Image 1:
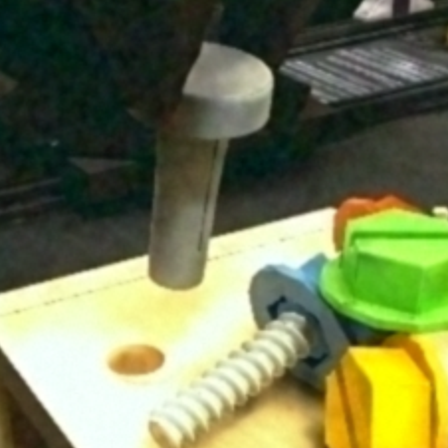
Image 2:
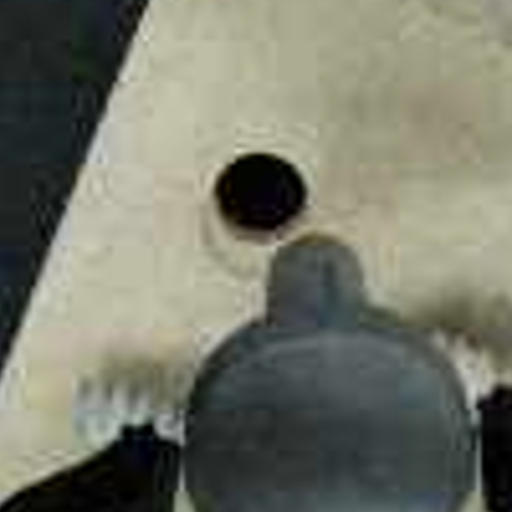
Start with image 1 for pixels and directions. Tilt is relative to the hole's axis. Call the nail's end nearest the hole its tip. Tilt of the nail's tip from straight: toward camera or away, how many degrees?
Away, 5.7°
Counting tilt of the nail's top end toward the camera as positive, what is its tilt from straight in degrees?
5.7°
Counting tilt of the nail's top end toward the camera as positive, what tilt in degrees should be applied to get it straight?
-5.7°
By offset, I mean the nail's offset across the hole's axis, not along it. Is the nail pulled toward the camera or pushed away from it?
pushed
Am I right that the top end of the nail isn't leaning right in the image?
No
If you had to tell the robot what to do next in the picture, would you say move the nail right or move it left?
I'd say move it left.
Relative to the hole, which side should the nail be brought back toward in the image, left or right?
Left
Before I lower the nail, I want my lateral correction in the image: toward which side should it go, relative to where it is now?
The left.
